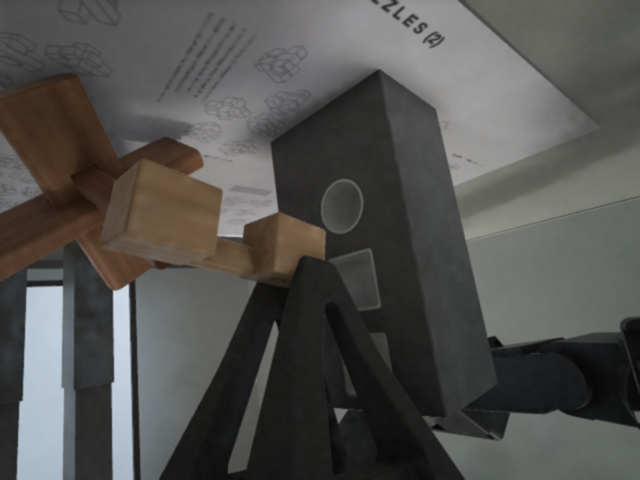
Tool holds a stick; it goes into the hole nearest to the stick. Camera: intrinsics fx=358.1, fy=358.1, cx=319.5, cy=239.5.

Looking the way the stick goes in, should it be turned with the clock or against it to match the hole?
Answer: Against it
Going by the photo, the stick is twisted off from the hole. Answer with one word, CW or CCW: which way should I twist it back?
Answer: CCW
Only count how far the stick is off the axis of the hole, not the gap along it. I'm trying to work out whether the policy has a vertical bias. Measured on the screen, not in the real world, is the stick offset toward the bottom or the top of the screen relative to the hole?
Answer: Top
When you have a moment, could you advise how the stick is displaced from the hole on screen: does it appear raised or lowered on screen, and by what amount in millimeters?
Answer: Raised, 8.5 mm
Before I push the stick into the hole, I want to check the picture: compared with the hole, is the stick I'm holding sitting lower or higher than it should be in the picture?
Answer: higher
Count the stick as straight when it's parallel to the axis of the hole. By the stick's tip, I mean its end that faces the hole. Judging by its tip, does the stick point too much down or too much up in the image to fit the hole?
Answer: down
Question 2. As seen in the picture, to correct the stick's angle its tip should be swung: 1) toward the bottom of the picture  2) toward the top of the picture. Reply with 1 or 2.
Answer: 2
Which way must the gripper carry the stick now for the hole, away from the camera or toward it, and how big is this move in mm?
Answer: Away from the camera, 1.0 mm.
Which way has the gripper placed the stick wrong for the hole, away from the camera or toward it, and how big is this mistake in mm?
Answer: Toward the camera, 1.0 mm.
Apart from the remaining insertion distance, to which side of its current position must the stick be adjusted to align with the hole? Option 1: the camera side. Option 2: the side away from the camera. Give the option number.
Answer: 2
